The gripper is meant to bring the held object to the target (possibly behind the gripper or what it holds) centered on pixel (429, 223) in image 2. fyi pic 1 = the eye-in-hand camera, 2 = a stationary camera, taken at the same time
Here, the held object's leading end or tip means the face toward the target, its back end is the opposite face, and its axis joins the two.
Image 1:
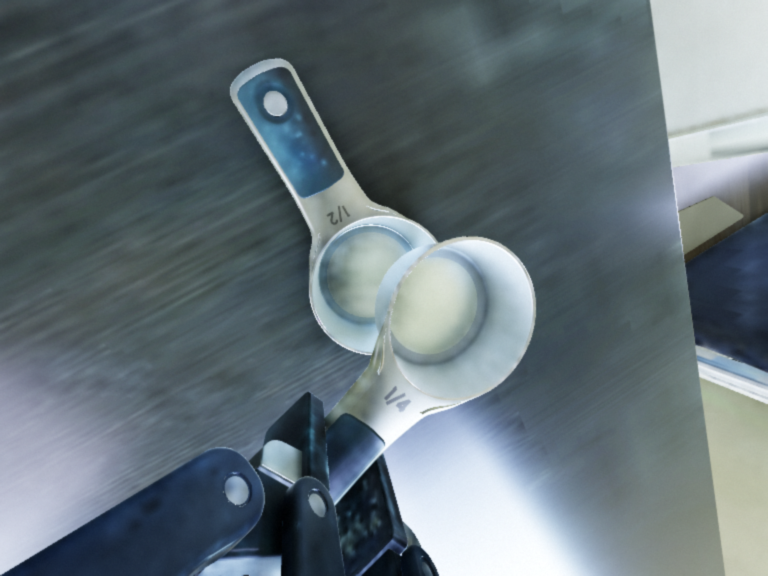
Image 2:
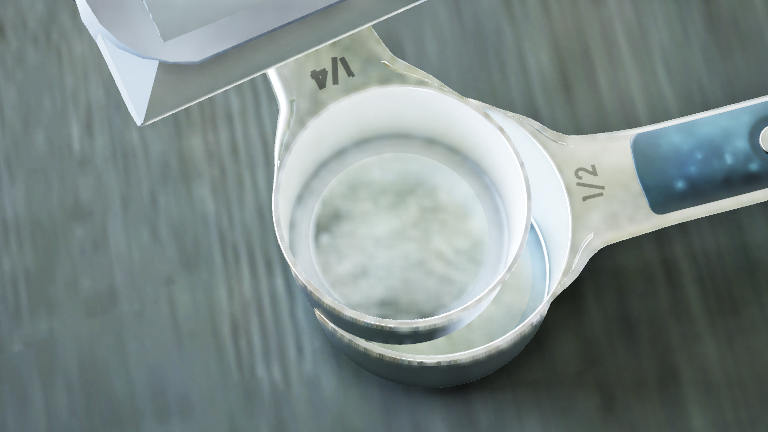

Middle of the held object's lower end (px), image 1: (433, 306)
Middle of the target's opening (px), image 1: (383, 288)
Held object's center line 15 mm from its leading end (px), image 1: (451, 315)
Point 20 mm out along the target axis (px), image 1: (394, 298)
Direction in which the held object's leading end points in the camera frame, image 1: [-0.29, -0.16, 0.95]
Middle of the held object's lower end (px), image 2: (398, 238)
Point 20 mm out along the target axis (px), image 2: (429, 191)
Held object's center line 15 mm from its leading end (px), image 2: (400, 217)
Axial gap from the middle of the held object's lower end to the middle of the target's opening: 25.9 mm
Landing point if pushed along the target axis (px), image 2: (401, 278)
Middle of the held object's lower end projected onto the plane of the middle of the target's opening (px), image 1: (413, 292)

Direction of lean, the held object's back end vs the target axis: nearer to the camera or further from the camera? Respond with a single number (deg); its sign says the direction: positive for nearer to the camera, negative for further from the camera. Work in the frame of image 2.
4

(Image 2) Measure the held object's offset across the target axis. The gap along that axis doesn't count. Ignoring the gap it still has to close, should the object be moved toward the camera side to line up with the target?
No

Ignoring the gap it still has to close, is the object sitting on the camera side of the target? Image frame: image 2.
Yes

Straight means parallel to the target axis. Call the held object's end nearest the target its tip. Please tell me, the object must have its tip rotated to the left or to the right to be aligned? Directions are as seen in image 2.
To the right.

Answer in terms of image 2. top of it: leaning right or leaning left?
right
